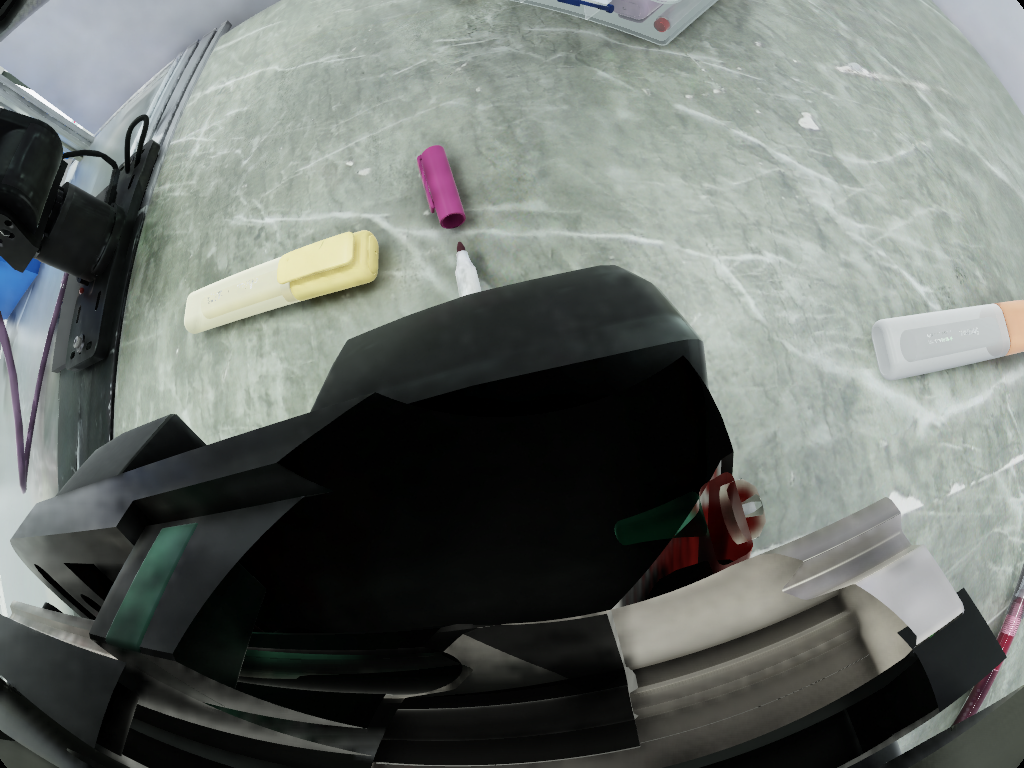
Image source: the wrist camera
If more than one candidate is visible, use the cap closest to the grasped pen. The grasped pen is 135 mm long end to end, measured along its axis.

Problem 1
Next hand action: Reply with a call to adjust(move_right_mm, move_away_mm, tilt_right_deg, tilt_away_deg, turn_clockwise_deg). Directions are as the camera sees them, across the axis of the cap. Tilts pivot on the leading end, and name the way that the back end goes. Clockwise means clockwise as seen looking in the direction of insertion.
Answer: adjust(0.1, 3.2, 4, 3, 0)
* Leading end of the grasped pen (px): [459, 242]
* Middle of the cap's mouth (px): [453, 220]
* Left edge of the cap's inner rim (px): [442, 224]
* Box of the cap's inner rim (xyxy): [442, 213, 464, 227]
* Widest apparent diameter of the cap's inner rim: 23 px
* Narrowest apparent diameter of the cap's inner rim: 13 px
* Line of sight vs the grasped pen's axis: 54 degrees
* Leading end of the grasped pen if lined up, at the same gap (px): [461, 246]
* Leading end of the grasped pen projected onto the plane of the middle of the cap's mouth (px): [451, 216]
